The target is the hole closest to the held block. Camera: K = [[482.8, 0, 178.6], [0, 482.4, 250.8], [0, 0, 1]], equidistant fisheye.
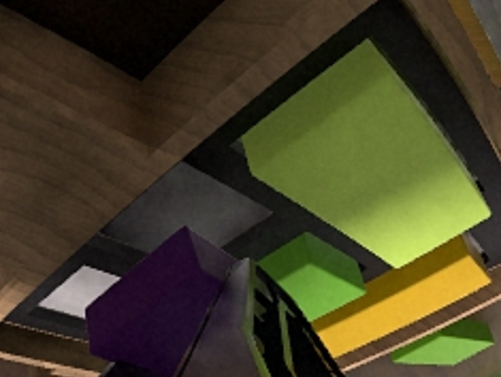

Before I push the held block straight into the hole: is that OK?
Not yet. Swing the held block's rear end 7° left and 10° farther from the camera, pivoting on its leading end. Twist it 7° counterclockwise, as seen from its rear end. Shift the held block 3 mm right and 4 mm closer to the camera. Then push it straight in.
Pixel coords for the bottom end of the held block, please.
(179,294)
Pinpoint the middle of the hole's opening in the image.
(186,231)
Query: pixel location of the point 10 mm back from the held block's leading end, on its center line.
(191,335)
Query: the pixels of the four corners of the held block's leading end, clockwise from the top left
(82,307), (183,222), (270,280), (176,347)
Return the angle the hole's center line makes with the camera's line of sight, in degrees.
55°
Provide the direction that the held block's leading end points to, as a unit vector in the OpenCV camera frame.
[-0.21, -0.71, 0.68]
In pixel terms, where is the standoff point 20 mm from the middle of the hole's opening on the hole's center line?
(198,320)
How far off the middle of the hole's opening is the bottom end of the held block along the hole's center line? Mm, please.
12 mm
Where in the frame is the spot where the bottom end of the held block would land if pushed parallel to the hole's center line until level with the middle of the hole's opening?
(173,243)
